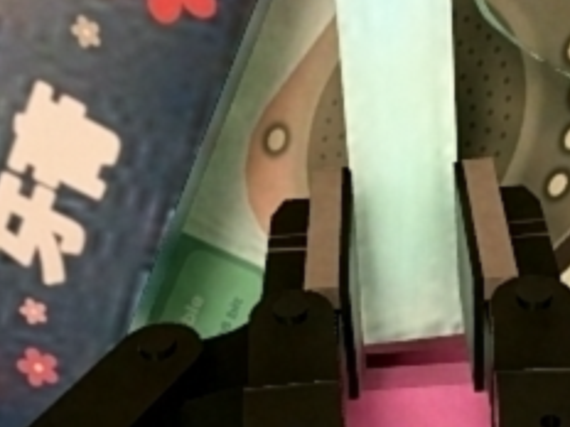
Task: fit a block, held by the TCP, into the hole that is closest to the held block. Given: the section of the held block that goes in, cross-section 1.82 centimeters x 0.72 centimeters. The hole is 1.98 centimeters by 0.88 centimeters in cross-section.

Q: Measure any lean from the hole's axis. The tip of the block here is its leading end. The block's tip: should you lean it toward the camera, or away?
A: toward
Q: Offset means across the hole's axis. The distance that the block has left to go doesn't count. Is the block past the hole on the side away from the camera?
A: No
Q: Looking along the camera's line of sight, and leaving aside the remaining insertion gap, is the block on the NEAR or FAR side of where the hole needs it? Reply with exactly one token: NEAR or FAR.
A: NEAR
